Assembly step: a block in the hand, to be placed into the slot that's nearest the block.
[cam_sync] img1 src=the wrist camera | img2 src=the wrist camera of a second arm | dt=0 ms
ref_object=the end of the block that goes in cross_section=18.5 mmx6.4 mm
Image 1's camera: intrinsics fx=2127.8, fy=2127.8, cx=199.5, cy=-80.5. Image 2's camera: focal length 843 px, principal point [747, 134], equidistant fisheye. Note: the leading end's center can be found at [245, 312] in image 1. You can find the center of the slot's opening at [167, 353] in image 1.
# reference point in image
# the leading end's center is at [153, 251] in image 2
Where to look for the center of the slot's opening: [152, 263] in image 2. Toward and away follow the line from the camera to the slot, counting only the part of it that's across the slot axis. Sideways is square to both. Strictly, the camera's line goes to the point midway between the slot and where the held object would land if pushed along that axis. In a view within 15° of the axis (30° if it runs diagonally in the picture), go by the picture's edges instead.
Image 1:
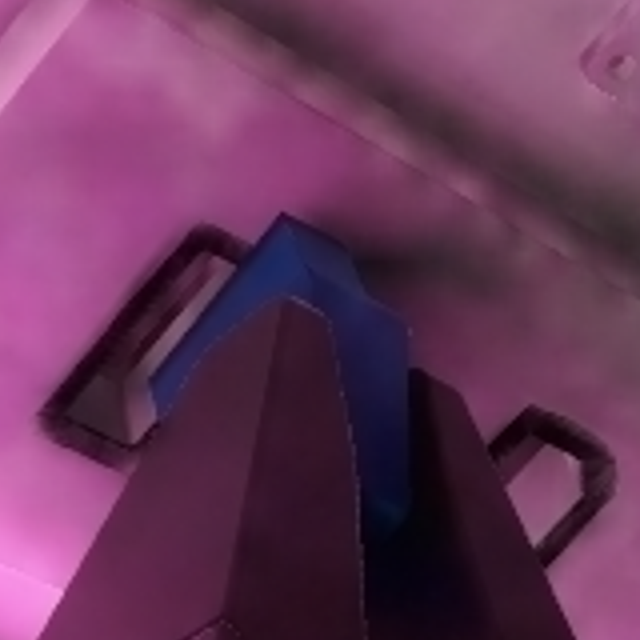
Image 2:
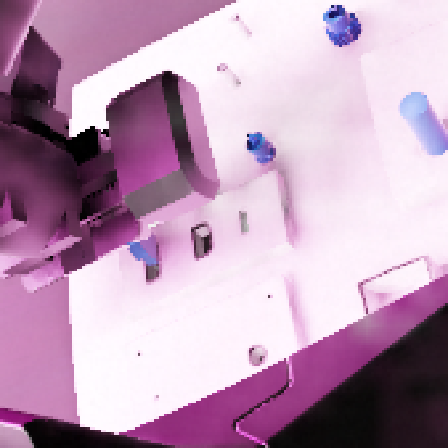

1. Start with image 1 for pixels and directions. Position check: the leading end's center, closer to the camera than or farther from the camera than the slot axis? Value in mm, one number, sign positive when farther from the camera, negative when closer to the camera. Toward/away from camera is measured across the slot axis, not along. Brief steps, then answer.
Image 1: leading end at [245, 312], slot at [167, 353]
Image 2: leading end at [153, 251], slot at [152, 263]
Let g be the gap along the axis, d the offset away from image 1's camera, and s the offset to the right in image 1
s ≈ 6.9 mm
In image 1 it looks -1.6 mm out along the axis: 0.63 g + 0.78 d - 0.02 s = -1.6
In image 2 it looks 3.4 mm out along the axis: 0.72 g - 0.69 d + 0.09 s = 3.4
Solving: g = 1.2 mm, d = -2.8 mm
Final answer: -2.8
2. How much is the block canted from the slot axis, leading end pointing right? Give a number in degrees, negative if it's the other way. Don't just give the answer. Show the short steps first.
Leading end at [245, 312]
10 mm back along its center line: [270, 390]
If it were straight, that would be at [269, 392]
The difference has a component of 1.8 px right
At about 13.22 px/mm, that's 1.8 / 13.22 = 0.1 mm
Its rear end leans asin(0.1 / 10) = 1° that way, so its leading end points left
Final answer: -1
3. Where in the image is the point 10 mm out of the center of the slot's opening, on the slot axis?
[186, 434]
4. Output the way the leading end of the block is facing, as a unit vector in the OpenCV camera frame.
[-0.17, -0.42, 0.89]
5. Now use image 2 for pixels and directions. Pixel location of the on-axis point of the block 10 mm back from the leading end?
[143, 243]
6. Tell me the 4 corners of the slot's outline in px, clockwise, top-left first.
[146, 251], [155, 247], [158, 276], [148, 280]
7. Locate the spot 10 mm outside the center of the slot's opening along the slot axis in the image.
[142, 256]
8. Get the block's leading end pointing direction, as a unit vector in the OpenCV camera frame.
[0.04, 0.54, 0.84]
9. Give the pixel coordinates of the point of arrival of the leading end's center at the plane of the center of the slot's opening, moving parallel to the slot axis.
[154, 251]
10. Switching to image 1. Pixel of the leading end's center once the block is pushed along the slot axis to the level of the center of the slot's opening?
[243, 303]
